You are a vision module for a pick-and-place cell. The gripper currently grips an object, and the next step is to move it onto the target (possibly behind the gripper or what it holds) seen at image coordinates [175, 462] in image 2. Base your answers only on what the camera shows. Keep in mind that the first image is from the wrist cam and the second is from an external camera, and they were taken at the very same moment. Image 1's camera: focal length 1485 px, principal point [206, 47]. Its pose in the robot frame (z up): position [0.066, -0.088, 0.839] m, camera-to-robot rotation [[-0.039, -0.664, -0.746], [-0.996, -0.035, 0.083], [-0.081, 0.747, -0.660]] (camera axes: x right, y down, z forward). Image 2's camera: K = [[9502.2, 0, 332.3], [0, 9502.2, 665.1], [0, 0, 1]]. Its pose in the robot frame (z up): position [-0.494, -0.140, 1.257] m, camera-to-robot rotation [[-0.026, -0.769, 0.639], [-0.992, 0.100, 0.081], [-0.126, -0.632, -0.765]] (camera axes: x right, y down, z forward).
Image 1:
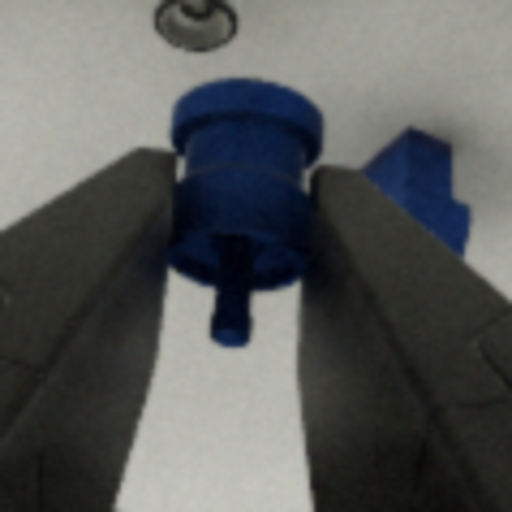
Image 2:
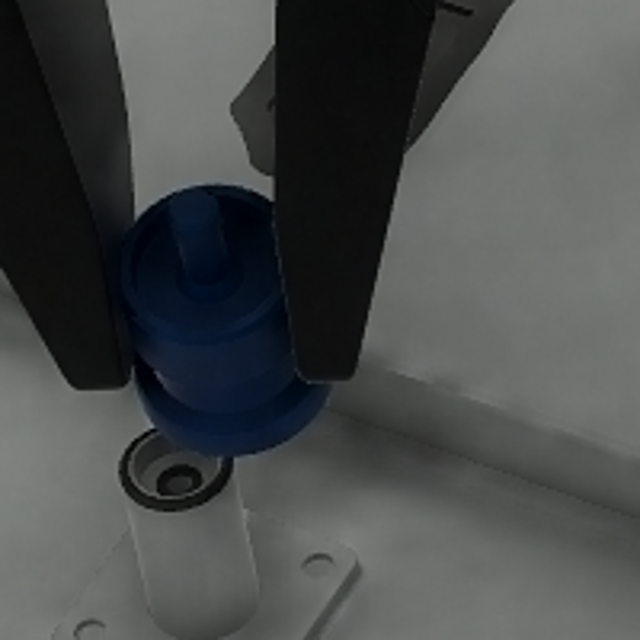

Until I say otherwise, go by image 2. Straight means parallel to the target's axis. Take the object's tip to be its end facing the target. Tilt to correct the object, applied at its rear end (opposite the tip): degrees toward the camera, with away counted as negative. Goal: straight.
-10°

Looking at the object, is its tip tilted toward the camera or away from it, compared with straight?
away

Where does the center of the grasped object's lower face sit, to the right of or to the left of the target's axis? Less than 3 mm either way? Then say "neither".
right

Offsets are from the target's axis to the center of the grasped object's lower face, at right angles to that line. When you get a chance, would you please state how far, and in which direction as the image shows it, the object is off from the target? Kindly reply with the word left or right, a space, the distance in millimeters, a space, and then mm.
right 5.7 mm

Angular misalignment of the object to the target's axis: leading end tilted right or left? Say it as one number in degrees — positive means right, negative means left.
2

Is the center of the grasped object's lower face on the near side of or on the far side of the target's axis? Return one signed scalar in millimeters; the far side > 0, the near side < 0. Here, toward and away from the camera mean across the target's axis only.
-1.9

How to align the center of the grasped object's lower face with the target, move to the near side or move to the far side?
far side
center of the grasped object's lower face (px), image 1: [248, 115]
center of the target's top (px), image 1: [195, 25]
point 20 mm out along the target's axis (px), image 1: [176, 191]
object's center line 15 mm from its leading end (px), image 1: [235, 263]
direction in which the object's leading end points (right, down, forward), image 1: [0.09, -0.85, 0.52]
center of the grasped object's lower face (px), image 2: [237, 374]
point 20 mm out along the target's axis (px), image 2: [136, 279]
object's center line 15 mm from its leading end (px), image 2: [205, 263]
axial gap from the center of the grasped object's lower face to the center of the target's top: 10.1 mm
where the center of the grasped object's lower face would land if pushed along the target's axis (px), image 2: [255, 465]
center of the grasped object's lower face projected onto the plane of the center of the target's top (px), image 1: [255, 34]

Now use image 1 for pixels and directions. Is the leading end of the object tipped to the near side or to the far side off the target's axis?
near side

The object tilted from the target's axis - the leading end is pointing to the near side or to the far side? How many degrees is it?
10° to the near side
